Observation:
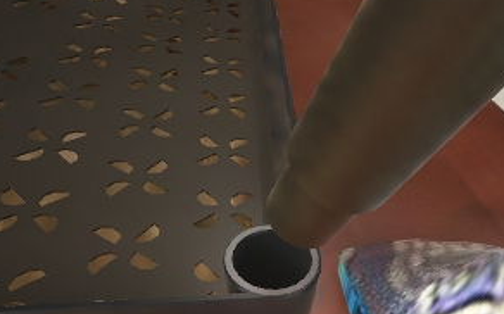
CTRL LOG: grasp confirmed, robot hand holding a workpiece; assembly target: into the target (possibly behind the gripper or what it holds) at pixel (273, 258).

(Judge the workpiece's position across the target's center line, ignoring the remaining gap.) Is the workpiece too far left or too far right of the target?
right
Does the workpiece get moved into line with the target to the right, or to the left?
left
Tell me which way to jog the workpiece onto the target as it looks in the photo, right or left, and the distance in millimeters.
Left, 4.6 millimeters
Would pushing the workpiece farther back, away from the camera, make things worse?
Yes
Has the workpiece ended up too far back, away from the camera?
Yes
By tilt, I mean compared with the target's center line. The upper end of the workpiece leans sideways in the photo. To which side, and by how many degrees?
Right, 15°
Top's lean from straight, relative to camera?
17° toward the camera.
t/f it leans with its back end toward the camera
true
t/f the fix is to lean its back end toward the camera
false
